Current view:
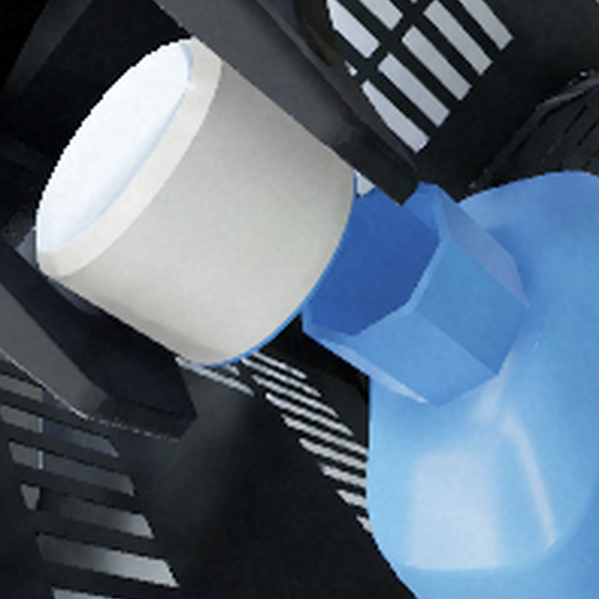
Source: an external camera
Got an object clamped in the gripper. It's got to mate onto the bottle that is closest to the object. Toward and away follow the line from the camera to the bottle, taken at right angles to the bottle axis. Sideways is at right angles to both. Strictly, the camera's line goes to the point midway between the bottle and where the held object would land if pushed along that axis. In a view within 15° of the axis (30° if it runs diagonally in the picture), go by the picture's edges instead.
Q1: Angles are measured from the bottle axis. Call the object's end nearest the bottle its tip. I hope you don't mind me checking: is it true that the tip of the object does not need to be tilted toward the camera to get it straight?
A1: Yes

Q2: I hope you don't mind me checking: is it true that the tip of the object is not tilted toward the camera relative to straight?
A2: No

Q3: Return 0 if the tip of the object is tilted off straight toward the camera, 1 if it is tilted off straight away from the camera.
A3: 0

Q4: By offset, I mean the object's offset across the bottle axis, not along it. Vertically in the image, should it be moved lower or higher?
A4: Higher

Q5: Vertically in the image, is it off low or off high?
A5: Low
